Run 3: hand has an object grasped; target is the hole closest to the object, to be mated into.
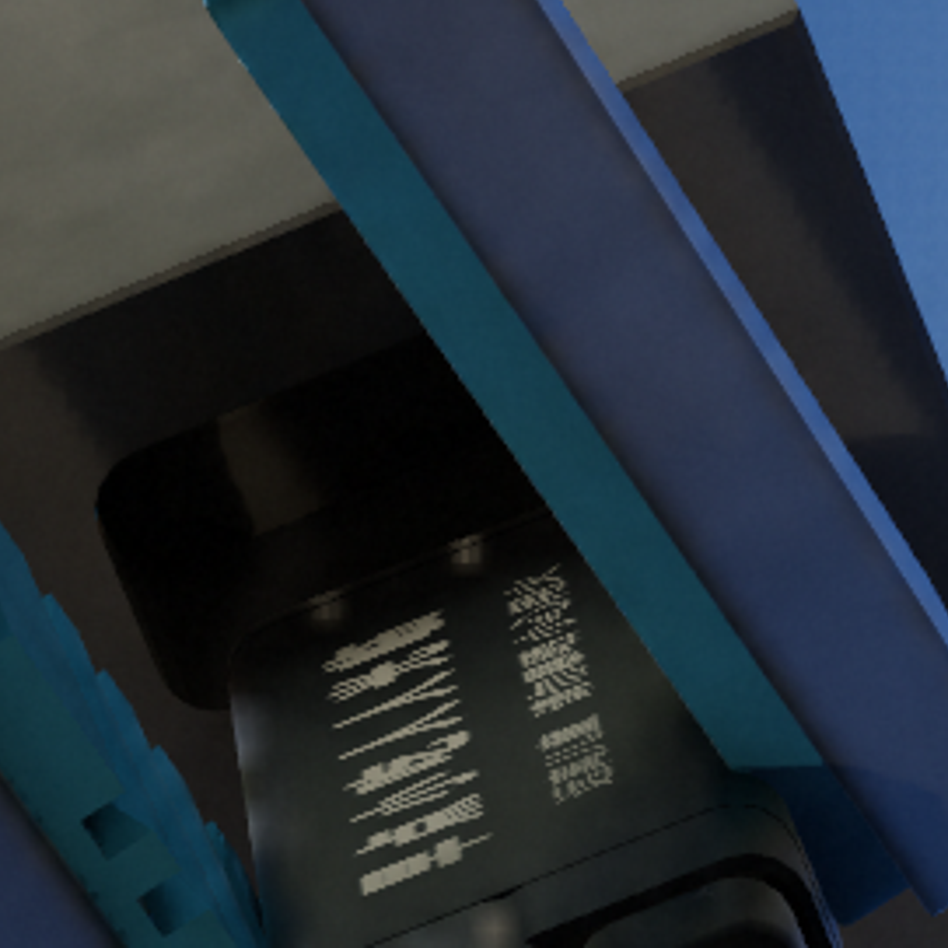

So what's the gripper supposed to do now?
Tilt the object's tail end 2 degrees to the right and 10 degrees away from the viewer, pivoting on its leading end. Shift the object 1.8 mm to the left and 7.2 mm toward the viewer. Then guide it straight in.

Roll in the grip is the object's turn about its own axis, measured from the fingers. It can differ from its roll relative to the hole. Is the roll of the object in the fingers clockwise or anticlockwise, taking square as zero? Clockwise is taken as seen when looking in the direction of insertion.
clockwise
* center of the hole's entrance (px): (373, 502)
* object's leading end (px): (490, 664)
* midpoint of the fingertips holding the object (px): (571, 947)
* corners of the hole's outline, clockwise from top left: (75, 476), (565, 272), (669, 527), (182, 731)
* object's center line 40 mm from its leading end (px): (540, 887)
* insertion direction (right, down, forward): [-0.23, -0.29, 0.93]
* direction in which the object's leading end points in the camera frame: [-0.14, -0.14, 0.98]
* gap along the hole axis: 3.1 mm
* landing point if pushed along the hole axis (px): (478, 637)
